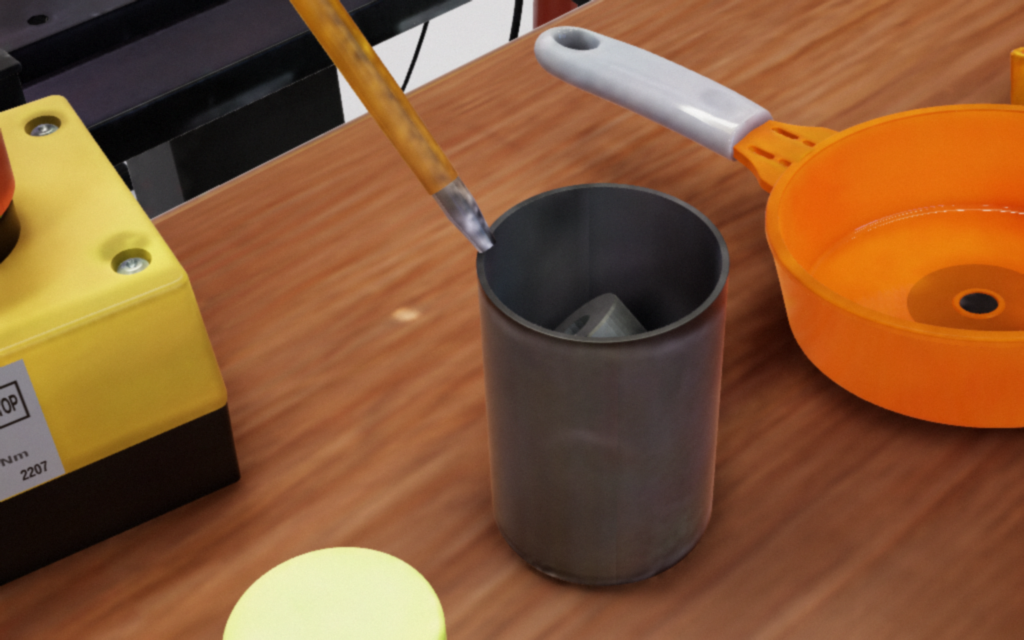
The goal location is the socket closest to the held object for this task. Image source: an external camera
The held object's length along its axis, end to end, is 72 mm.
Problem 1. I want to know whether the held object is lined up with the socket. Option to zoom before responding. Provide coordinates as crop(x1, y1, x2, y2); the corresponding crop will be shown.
crop(270, 30, 670, 430)
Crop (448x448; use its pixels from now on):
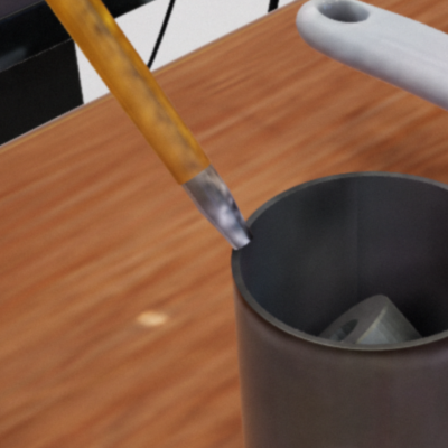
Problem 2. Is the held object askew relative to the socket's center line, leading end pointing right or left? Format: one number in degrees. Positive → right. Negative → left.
-7
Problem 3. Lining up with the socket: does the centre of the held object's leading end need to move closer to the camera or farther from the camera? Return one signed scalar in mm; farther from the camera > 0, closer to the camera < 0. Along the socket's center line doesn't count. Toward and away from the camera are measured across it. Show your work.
Leading end at [244, 243], socket at [340, 334]
Gap along the axis ≈ 22.2 mm
Pushed straight in, it lands at [339, 349]
Its miss has a component of 10.1 px closer to the camera
Scale that way ≈ 1.65 px/mm
Offset = 10.1 / 1.65 = 6.1 mm
Answer: 6.1
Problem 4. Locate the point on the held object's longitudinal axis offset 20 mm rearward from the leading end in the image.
[167, 134]
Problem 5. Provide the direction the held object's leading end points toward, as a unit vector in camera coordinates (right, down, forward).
[0.57, 0.80, 0.21]
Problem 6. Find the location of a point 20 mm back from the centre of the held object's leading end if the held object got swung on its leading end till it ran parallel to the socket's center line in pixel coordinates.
[155, 143]
